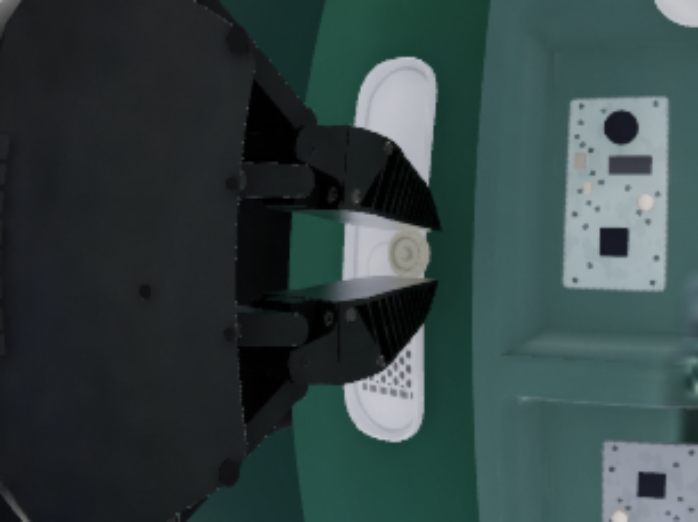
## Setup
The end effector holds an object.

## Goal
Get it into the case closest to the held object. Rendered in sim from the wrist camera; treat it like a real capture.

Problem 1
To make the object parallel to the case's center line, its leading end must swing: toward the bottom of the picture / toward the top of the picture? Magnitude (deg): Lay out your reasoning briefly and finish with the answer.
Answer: Leading end at (409, 253)
10 mm back along its center line: (393, 253)
If it were straight, that would be at (393, 253)
The difference has a component of 0.8 px toward the bottom of the picture
At about 2.85 px/mm, that's 0.8 / 2.85 = 0.3 mm
Its tail end leans asin(0.3 / 10) = 2° that way, so its leading end points toward the top of the picture
Final answer: down, 2°
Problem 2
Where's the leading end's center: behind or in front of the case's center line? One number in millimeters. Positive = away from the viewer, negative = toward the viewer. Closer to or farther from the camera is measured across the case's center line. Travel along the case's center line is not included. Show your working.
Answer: Leading end at (409, 253), case at (379, 247)
Gap along the axis ≈ 0.6 mm
Pushed straight in, it lands at (409, 253)
Its miss has a component of 30.7 px toward the viewer
Scale that way ≈ 2.13 px/mm
Offset = 30.7 / 2.13 = 14.4 mm
Final answer: -14.4
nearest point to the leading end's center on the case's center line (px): (378, 247)
